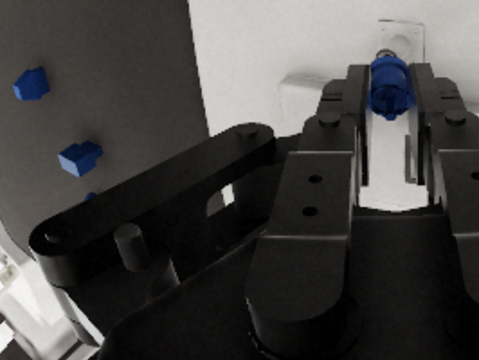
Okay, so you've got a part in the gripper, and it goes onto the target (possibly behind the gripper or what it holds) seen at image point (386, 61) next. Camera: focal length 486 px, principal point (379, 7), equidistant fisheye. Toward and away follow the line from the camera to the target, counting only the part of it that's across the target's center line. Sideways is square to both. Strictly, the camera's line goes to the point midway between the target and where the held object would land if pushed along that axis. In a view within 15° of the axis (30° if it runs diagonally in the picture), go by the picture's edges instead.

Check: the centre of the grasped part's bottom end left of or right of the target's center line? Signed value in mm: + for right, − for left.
+3.0
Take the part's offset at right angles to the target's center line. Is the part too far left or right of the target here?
right
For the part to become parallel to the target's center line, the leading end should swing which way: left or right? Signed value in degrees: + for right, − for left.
+23
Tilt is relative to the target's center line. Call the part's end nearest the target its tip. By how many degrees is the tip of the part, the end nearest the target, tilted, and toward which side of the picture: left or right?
23° to the left
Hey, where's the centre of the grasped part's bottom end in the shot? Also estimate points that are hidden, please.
(388, 72)
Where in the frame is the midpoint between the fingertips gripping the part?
(390, 101)
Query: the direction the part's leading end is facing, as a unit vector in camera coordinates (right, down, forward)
[-0.01, -0.48, 0.88]
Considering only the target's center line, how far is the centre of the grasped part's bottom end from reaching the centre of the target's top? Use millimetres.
4.1 mm
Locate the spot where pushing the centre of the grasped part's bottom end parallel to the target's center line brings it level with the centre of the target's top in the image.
(392, 68)
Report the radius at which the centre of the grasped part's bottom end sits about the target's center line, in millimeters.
3.1 mm
